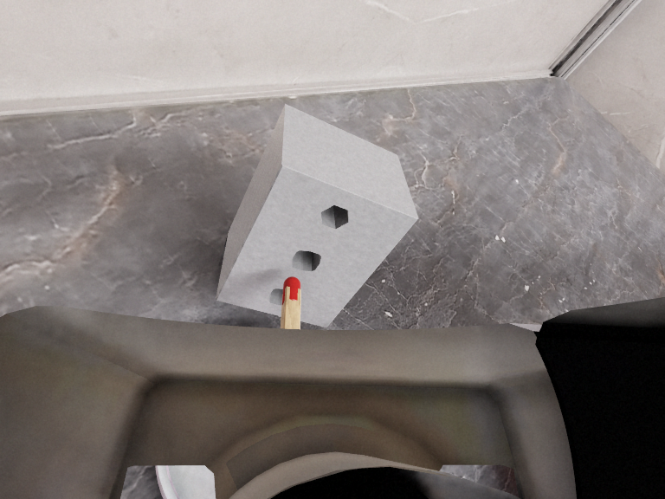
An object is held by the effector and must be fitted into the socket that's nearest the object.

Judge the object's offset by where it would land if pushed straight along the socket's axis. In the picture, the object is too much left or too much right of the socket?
Too much left
